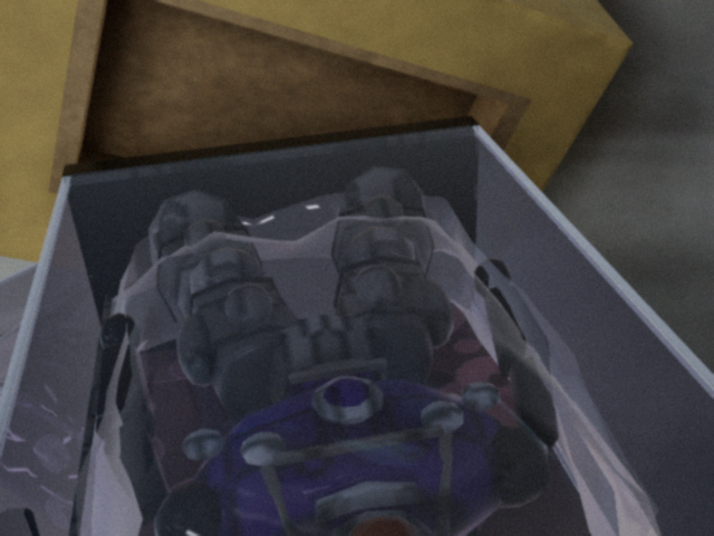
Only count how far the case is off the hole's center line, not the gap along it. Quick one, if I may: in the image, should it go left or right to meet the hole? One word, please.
right
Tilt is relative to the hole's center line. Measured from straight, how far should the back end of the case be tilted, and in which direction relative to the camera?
10.7°, away from the camera
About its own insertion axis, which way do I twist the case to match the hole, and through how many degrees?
Clockwise, through 21.6 degrees.
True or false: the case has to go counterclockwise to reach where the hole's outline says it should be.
False.
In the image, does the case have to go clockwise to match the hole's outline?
Yes.
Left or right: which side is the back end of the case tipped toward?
Right
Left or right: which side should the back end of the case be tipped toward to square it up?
Left
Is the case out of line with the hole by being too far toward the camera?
No
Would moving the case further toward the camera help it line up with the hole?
Yes
